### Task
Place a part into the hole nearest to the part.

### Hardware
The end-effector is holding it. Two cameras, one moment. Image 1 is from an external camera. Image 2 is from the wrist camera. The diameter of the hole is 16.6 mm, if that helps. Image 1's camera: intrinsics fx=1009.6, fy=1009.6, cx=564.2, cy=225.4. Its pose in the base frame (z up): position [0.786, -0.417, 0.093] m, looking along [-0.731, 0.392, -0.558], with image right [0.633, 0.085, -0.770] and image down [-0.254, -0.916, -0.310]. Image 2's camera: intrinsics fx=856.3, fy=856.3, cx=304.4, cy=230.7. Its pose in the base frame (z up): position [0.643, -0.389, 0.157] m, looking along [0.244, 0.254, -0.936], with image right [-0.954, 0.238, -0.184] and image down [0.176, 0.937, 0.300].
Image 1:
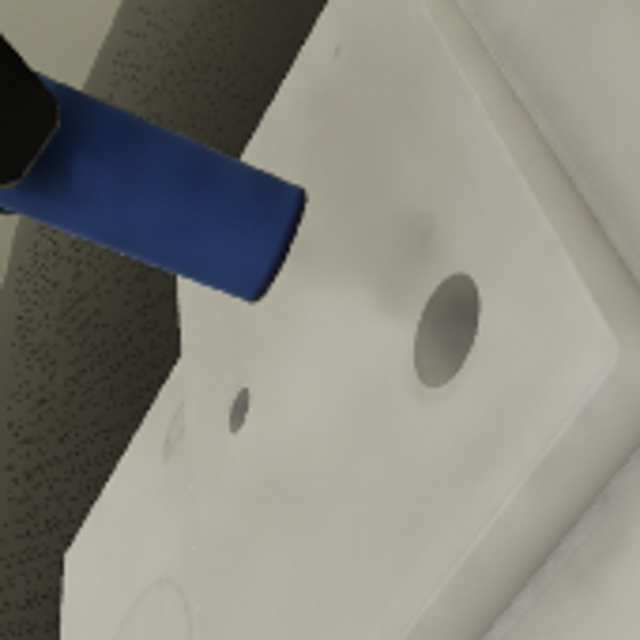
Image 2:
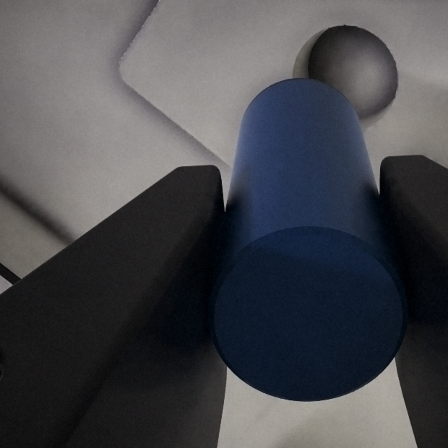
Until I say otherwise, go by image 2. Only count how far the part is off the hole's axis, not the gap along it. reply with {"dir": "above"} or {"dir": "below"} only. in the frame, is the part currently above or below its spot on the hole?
{"dir": "below"}

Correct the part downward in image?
No

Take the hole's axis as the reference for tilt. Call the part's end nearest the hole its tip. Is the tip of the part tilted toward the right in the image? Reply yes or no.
no

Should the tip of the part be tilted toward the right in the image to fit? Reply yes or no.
yes

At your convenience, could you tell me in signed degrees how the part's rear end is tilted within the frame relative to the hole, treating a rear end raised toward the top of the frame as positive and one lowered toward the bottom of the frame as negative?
-6°

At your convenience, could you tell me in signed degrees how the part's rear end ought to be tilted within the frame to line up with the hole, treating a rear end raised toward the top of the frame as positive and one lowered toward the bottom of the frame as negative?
+6°

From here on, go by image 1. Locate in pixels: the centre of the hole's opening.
(444, 329)

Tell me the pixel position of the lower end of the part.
(282, 247)

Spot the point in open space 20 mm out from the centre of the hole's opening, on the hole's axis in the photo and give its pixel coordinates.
(318, 291)

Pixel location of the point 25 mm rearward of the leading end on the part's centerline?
(82, 165)

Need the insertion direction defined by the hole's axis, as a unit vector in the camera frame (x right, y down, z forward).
[0.77, 0.31, 0.56]

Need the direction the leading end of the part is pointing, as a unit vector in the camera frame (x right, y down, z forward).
[0.85, 0.39, 0.36]

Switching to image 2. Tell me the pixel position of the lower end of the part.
(300, 137)

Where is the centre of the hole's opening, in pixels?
(344, 79)

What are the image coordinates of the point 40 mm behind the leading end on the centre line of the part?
(306, 272)

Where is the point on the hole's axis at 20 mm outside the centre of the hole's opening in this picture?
(324, 99)

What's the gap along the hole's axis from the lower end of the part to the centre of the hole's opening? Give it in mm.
27.2 mm

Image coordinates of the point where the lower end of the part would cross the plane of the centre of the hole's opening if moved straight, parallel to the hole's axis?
(332, 103)

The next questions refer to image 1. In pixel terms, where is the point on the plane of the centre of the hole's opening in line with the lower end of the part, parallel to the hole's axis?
(458, 303)

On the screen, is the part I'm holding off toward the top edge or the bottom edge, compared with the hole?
top
